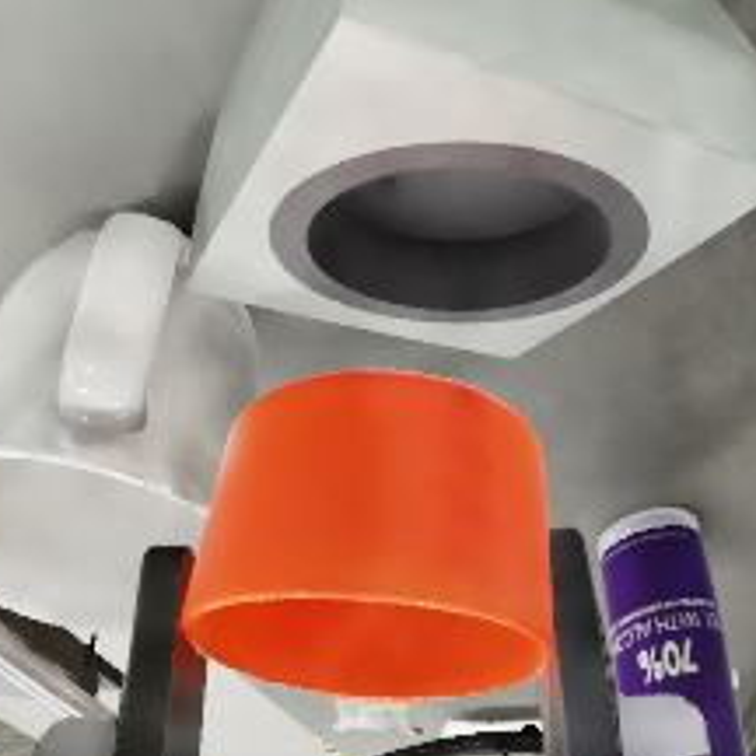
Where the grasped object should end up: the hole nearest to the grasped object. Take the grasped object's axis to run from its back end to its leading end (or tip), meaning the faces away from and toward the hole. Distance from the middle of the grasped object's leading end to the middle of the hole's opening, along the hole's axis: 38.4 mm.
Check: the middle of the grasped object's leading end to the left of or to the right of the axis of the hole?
left
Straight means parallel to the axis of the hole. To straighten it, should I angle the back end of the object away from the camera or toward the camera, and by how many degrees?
Away from the camera, 15.5 degrees
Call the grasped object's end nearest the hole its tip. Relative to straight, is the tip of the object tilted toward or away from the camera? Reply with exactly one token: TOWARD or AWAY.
AWAY
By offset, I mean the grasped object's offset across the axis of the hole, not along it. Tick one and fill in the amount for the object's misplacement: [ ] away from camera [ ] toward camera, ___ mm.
Toward camera, 2.9 mm
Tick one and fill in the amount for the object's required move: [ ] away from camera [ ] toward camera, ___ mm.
Away from camera, 2.9 mm
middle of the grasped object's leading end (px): (385, 450)
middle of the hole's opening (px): (459, 250)
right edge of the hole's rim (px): (609, 252)
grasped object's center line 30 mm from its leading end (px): (369, 624)
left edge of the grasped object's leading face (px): (236, 441)
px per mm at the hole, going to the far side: 2.5
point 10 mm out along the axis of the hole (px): (458, 300)
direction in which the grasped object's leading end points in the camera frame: [0.14, -0.69, 0.71]
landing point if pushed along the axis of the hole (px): (396, 241)
